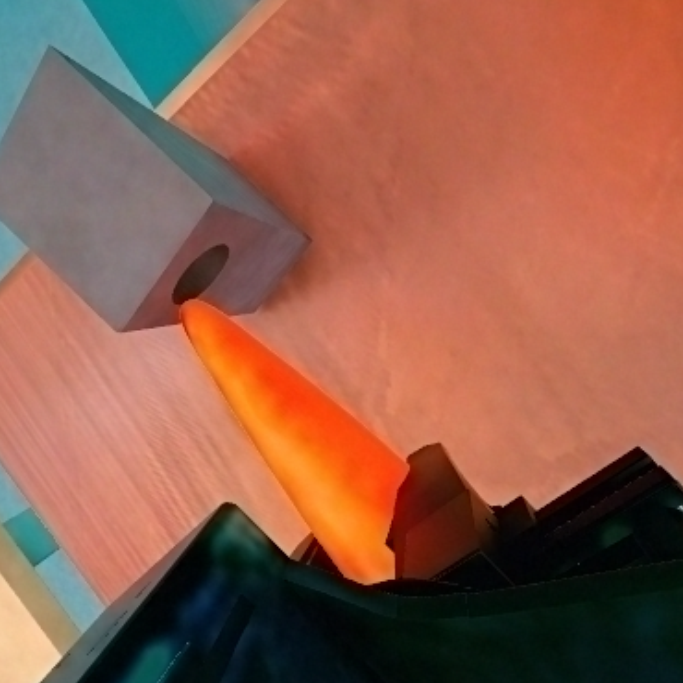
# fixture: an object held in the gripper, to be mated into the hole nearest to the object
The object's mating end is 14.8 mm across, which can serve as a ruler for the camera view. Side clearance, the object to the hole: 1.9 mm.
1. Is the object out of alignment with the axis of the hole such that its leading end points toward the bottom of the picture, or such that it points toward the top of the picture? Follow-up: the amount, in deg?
4° up

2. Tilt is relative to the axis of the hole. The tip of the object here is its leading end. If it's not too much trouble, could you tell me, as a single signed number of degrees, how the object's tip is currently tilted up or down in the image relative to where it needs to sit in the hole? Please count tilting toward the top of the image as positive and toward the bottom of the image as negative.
+4°
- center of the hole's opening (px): (201, 275)
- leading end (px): (184, 303)
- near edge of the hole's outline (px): (191, 263)
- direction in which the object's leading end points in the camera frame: [-0.67, -0.74, 0.04]
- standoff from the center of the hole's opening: 2 mm
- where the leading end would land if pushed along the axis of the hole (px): (178, 297)
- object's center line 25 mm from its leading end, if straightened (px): (261, 376)
